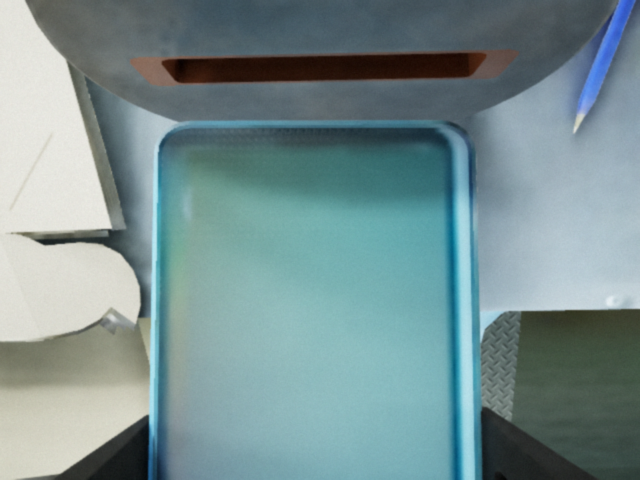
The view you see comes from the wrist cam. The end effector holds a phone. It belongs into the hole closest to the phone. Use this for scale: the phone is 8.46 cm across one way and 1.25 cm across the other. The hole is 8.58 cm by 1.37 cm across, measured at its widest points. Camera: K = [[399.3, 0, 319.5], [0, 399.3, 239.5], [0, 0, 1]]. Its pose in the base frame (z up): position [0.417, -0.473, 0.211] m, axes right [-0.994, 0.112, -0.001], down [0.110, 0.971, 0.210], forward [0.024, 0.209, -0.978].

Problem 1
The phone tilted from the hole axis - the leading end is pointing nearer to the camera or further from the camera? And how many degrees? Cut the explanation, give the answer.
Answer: 0.7 deg nearer
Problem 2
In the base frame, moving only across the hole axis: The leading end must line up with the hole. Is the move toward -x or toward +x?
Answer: -x
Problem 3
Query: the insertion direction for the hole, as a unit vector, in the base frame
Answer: [-0.09, -0.96, -0.27]
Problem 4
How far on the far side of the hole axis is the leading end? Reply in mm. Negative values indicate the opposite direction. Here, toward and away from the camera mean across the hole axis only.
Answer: +0.4
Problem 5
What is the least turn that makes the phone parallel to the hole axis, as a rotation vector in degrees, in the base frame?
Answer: [1, 0, 1]
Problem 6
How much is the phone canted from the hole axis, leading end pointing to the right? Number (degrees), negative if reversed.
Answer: +1.0
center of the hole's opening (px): (323, 68)
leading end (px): (315, 125)
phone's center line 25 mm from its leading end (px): (315, 216)
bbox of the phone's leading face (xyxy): [169, 117, 461, 132]
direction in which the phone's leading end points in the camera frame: [0.00, -1.00, 0.05]
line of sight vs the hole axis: 63.4 deg
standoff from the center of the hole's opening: 15.7 mm
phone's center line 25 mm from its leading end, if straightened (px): (317, 216)
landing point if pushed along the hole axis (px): (314, 69)
